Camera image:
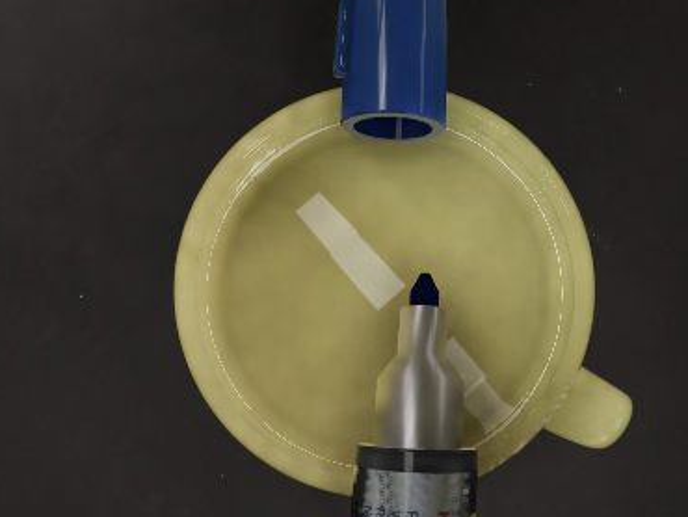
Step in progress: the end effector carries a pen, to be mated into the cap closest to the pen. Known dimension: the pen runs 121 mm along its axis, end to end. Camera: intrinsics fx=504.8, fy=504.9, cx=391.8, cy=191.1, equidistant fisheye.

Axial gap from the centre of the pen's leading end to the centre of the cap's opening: 23 mm
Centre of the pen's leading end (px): [425, 272]
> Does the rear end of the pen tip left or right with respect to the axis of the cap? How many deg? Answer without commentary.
Left, 1°
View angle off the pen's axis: 72°
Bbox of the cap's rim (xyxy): [353, 116, 432, 139]
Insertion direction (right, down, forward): [0.04, -0.99, 0.16]
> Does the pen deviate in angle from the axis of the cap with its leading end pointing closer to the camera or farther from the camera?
Farther
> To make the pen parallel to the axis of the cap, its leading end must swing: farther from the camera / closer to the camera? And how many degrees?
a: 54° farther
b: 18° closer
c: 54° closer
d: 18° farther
b
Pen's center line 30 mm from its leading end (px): [416, 464]
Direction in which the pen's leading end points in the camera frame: [0.06, -0.89, 0.45]
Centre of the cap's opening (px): [392, 128]
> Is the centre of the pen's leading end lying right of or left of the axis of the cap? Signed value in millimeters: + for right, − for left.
6
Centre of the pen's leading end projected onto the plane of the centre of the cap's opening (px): [429, 129]
